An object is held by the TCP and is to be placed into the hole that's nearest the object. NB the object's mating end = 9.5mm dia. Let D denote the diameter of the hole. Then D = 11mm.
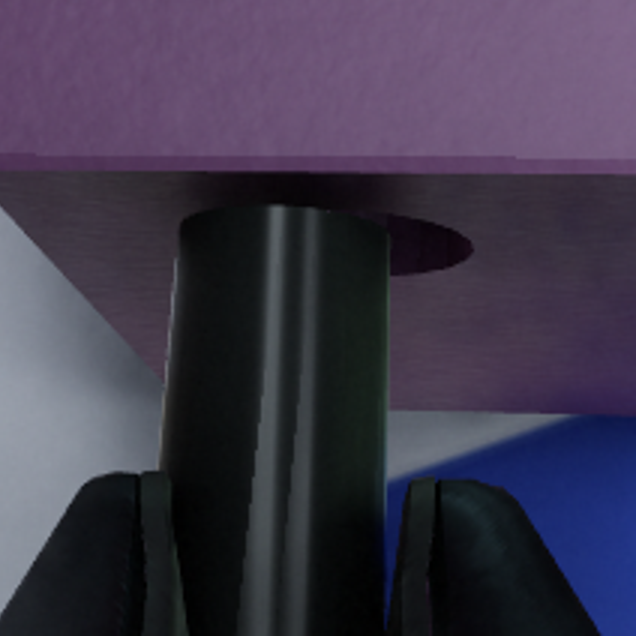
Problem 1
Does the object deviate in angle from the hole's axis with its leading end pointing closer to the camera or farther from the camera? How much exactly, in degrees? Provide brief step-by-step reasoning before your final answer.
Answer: If it were straight, the object would be seen about 75° from end-on
It's seen about 77° from end-on
Its tail end leans 77 - 75 = 2° farther from the camera, so its leading end points closer to the camera
=> 2 degrees closer
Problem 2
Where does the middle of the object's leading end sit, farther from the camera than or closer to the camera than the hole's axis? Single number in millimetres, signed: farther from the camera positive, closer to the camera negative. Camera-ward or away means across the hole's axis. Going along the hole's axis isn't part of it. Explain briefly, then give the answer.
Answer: Leading end at (284, 231), hole at (349, 244)
Gap along the axis ≈ 1.1 mm
Pushed straight in, it lands at (286, 205)
Its miss has a component of 35.2 px closer to the camera
Scale that way ≈ 6.2 px/mm
Offset = 35.2 / 6.2 = 5.7 mm
=> -5.7
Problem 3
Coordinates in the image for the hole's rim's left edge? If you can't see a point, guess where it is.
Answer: (224, 237)
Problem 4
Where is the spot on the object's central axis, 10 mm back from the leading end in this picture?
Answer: (272, 474)
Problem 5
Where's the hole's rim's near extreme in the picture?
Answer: (352, 210)
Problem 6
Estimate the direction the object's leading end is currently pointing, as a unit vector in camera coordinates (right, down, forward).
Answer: [0.05, -0.91, 0.41]
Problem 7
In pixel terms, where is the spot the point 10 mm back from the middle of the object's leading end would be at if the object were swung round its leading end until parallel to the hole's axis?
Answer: (270, 473)
